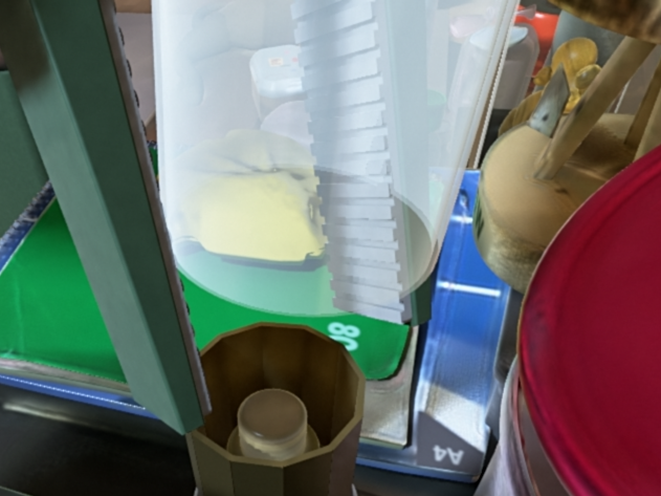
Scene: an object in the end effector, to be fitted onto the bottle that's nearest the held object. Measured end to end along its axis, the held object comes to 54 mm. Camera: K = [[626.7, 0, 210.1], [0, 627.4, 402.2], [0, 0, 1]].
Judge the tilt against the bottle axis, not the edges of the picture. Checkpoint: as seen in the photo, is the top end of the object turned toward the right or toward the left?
right
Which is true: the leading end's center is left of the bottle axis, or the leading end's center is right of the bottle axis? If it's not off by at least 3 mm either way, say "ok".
right
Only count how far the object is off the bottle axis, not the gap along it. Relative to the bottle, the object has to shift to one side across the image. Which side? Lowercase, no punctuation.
left
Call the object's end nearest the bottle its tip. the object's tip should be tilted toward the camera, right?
no
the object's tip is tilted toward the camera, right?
yes
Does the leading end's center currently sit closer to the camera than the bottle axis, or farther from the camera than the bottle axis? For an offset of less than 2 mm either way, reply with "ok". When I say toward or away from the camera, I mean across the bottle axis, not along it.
farther
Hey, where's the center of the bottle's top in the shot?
[270, 386]
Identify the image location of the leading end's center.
[298, 230]
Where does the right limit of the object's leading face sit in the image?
[436, 237]
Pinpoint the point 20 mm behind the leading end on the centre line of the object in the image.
[312, 113]
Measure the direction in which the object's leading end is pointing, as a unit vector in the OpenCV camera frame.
[-0.01, 0.68, 0.74]
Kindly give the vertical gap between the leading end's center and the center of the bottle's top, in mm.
38
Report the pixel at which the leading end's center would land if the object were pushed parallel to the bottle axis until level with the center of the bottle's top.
[296, 373]
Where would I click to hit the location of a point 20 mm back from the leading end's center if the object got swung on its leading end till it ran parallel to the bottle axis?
[299, 118]
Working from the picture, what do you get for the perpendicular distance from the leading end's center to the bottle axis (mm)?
7
